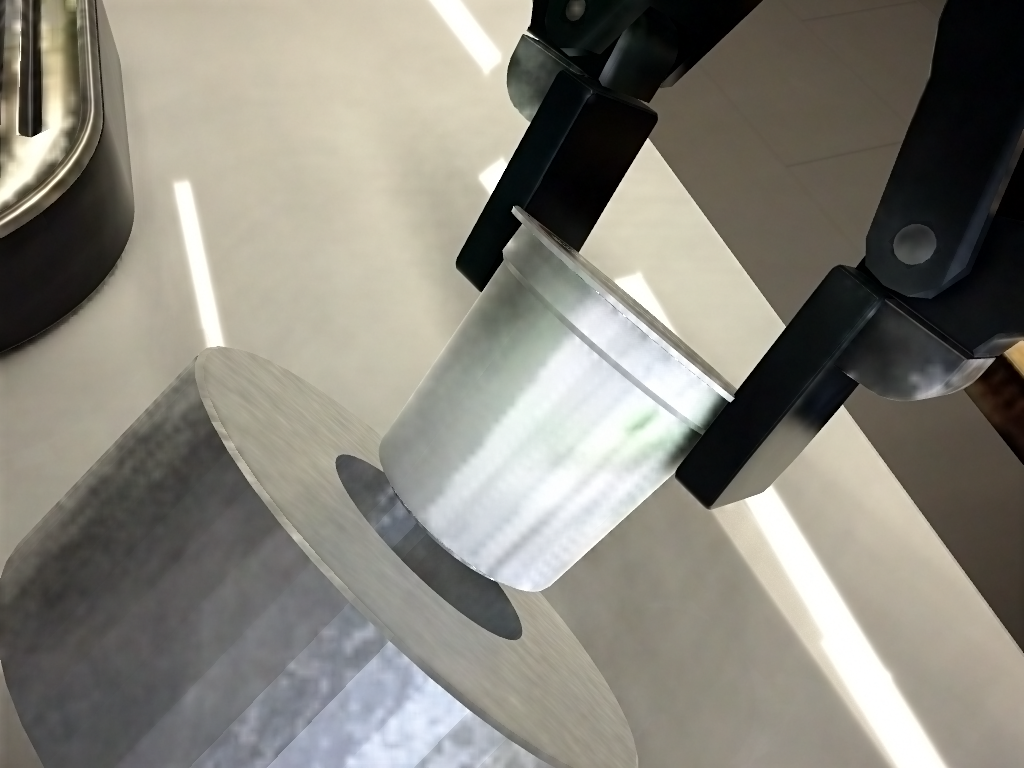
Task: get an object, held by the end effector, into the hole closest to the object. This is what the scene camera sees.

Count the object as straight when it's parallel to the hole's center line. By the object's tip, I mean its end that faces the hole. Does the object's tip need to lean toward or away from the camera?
It needs to lean toward the camera.

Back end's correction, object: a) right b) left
a

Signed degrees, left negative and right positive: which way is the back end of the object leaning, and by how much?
-3°

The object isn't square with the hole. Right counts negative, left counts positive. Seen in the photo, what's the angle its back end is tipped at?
3°
